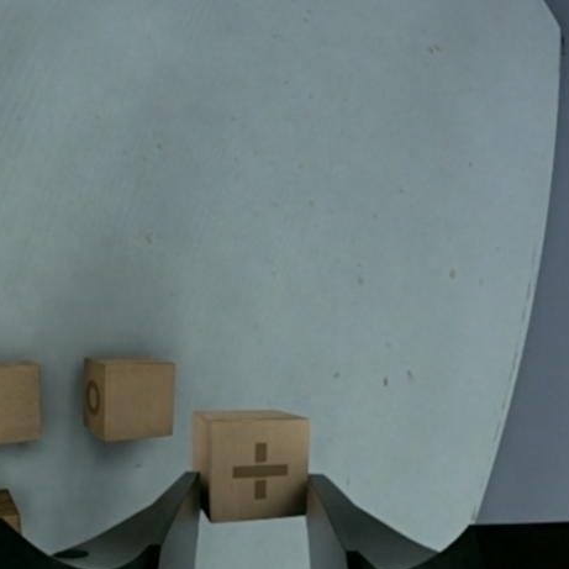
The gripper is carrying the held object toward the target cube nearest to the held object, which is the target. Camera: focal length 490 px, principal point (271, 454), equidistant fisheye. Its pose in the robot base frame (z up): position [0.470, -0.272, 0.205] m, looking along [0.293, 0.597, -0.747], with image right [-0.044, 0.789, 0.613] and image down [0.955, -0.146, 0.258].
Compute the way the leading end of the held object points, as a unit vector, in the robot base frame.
[0.12, 0.33, -0.93]
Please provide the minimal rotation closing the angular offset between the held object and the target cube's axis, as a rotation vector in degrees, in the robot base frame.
[-20, 7, 0]
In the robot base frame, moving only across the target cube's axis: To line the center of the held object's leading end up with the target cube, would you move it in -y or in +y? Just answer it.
-y
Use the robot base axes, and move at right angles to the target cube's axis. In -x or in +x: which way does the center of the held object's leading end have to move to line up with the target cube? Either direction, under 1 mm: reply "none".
-x
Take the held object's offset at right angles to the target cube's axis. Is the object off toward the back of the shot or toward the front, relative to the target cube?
Toward the back
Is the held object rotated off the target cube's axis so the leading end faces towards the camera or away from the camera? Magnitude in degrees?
away, 21 degrees
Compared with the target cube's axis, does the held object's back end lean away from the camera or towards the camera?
towards
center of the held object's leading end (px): (234, 453)
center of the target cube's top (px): (140, 401)
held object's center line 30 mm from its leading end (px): (260, 471)
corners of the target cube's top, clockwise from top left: (105, 363), (177, 362), (173, 436), (104, 443)
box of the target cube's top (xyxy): [104, 362, 177, 443]
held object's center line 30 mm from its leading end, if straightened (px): (291, 479)
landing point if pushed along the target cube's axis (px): (178, 427)
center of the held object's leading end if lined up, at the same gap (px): (192, 423)
